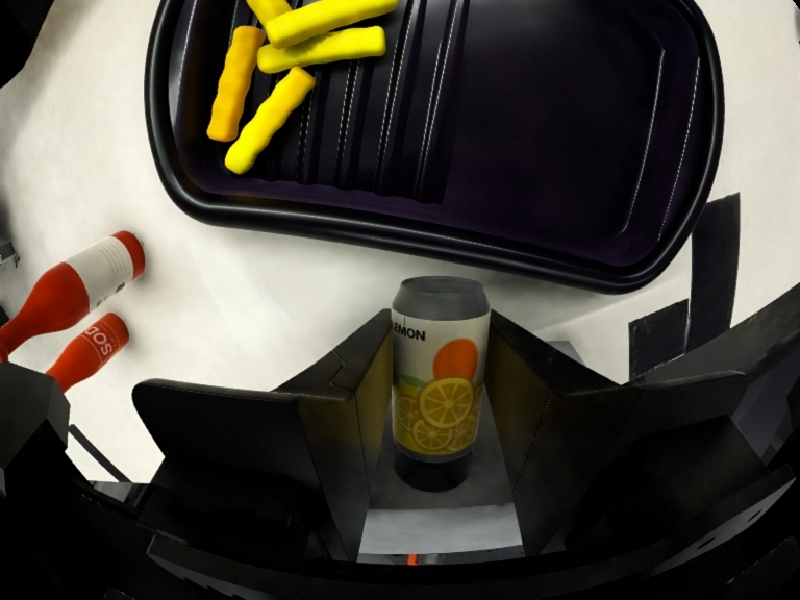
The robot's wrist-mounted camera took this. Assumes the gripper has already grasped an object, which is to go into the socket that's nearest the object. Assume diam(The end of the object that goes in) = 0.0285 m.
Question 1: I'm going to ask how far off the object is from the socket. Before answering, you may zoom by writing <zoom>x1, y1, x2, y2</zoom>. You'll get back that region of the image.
<zoom>240, 250, 570, 580</zoom>
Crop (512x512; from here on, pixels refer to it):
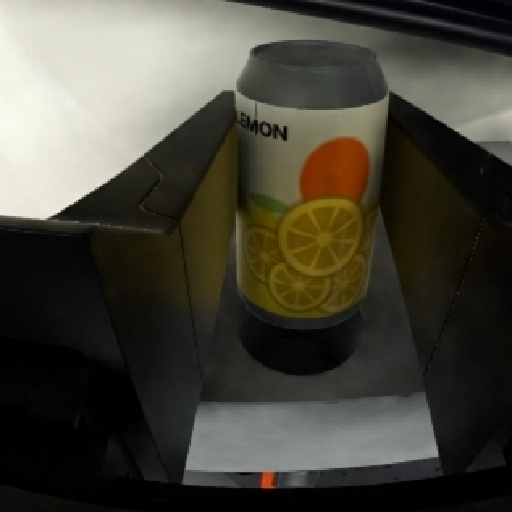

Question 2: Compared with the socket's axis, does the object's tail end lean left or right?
left

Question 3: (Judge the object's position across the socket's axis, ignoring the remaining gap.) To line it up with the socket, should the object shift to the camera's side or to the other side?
the camera's side
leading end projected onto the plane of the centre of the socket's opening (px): (299, 315)

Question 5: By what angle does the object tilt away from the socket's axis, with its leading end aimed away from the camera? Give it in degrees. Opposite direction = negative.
-12.4

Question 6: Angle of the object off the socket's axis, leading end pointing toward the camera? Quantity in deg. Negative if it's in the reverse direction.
12.4
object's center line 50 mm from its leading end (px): (312, 66)
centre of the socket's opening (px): (300, 322)
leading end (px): (302, 290)
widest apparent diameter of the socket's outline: 127 px
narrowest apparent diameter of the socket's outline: 100 px
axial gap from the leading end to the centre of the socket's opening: 9.6 mm
